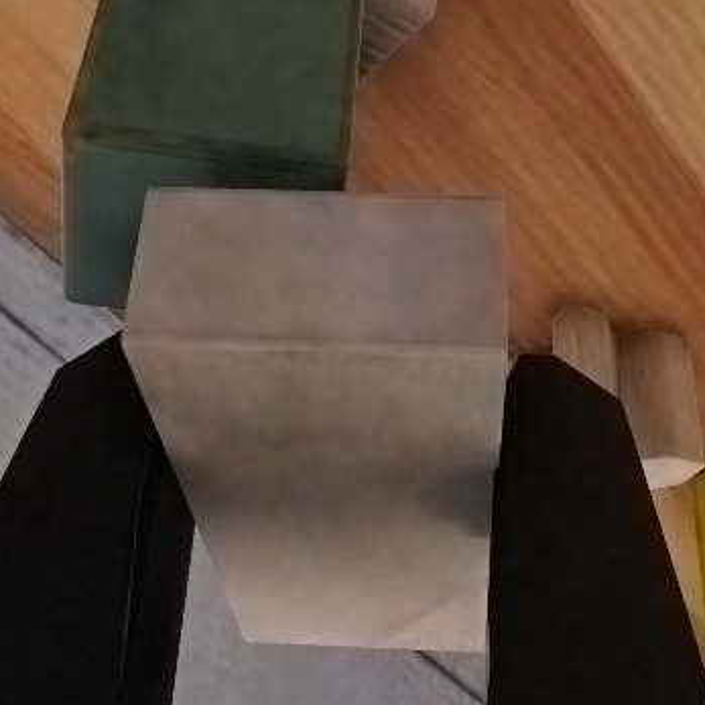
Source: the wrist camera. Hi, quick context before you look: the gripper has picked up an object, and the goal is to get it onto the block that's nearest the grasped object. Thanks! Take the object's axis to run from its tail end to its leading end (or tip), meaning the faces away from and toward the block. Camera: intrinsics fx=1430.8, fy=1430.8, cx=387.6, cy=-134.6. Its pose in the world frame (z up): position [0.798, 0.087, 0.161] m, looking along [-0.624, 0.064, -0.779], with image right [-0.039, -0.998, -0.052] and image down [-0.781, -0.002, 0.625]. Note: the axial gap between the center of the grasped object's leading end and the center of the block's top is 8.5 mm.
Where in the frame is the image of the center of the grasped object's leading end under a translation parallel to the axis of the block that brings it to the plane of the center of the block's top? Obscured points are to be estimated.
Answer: x=357, y=326

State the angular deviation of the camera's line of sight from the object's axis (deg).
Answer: 69°

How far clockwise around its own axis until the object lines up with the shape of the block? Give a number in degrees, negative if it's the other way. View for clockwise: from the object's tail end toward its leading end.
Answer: +9

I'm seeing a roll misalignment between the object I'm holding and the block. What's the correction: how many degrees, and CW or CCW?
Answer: 9° CW

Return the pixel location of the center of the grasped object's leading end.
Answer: x=352, y=396

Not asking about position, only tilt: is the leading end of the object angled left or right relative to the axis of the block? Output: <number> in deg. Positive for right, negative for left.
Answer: -1

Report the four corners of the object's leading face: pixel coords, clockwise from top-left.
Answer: x=146, y=182, x=505, y=192, x=484, y=534, x=255, y=525

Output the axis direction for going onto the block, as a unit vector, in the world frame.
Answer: [0.00, 0.00, -1.00]

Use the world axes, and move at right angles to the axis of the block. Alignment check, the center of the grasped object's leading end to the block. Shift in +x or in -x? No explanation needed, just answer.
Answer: +x

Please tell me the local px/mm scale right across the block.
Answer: 9.6

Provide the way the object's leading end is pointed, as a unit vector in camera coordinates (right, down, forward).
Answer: [0.05, -0.75, 0.66]

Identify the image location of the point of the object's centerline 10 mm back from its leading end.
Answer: x=345, y=495

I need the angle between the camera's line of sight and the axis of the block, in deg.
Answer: 54°

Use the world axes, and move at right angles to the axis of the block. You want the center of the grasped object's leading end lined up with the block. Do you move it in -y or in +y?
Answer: +y

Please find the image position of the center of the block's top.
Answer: x=196, y=242

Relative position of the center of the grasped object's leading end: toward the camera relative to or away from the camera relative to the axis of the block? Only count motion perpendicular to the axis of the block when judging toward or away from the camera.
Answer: away

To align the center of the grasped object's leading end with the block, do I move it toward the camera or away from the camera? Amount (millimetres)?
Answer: toward, 11.6 mm

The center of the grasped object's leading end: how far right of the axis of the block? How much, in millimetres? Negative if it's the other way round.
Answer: +18.3

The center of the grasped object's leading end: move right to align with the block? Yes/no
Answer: no

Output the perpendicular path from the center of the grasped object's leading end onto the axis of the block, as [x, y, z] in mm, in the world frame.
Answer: [14.4, 16.2, 0.0]

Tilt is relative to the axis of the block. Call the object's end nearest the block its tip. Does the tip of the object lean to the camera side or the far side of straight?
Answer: It leans to the camera side, by 10°.

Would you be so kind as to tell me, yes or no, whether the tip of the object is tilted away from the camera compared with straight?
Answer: No
